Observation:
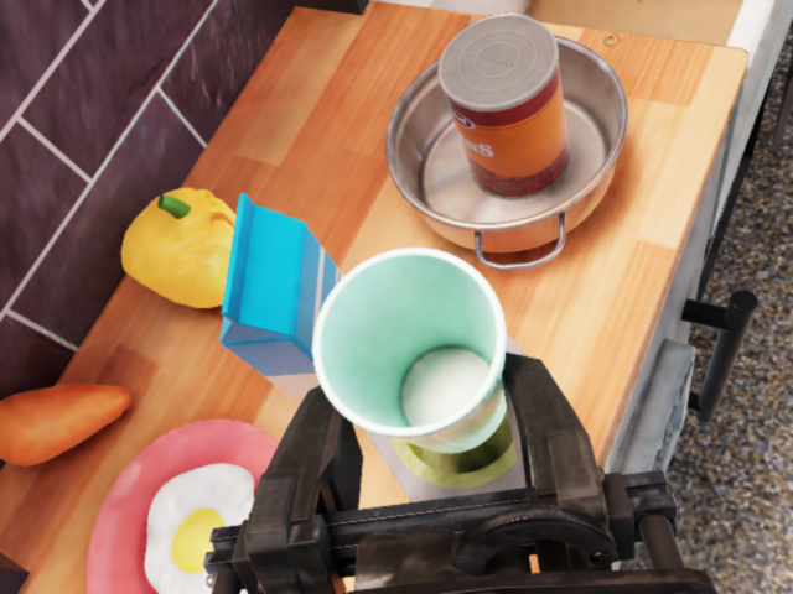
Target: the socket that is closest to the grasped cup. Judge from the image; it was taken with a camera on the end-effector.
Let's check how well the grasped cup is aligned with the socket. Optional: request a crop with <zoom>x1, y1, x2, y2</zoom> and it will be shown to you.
<zoom>230, 260, 560, 590</zoom>
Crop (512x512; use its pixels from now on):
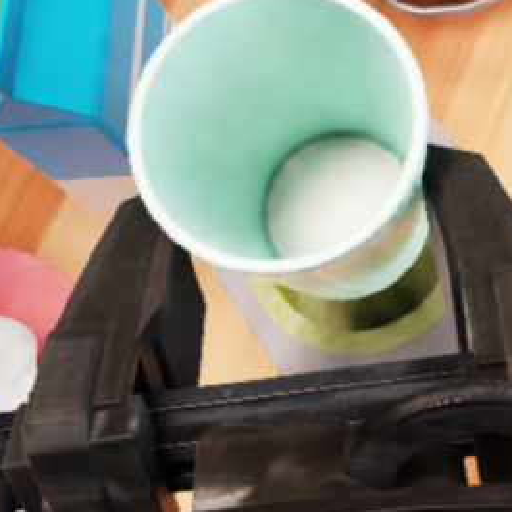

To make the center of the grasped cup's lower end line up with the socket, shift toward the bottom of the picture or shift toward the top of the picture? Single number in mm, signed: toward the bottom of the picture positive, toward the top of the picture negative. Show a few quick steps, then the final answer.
Bottom at (341,211), socket at (355,236)
Gap along the axis ≈ 15.8 mm
Pushed straight in, it lands at (357,233)
Its miss has a component of 2.8 px toward the top of the picture
Scale that way ≈ 4.35 px/mm
Offset = 2.8 / 4.35 = 0.6 mm
=> 0.6

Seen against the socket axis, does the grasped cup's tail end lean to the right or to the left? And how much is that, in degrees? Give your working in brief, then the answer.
Bottom at (341,211)
50 mm back along its center line: (293,147)
If it were straight, that would be at (279,120)
The difference has a component of 13.9 px to the right
At about 5.75 px/mm, that's 13.9 / 5.75 = 2.4 mm
Its tail end leans asin(2.4 / 50) = 3° that way, so its bottom points to the left
=> 3 degrees right

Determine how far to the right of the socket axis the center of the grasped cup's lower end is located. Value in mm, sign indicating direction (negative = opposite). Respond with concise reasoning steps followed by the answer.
Bottom at (341,211), socket at (355,236)
Gap along the axis ≈ 15.8 mm
Pushed straight in, it lands at (357,233)
Its miss has a component of 2.0 px to the right
Scale that way ≈ 4.45 px/mm
Offset = 2.0 / 4.45 = 0.4 mm
=> 0.4

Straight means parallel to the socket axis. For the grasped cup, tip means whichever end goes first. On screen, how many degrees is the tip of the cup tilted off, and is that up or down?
6°, up

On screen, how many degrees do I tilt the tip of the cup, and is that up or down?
6°, down
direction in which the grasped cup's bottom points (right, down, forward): [0.23, 0.34, 0.91]
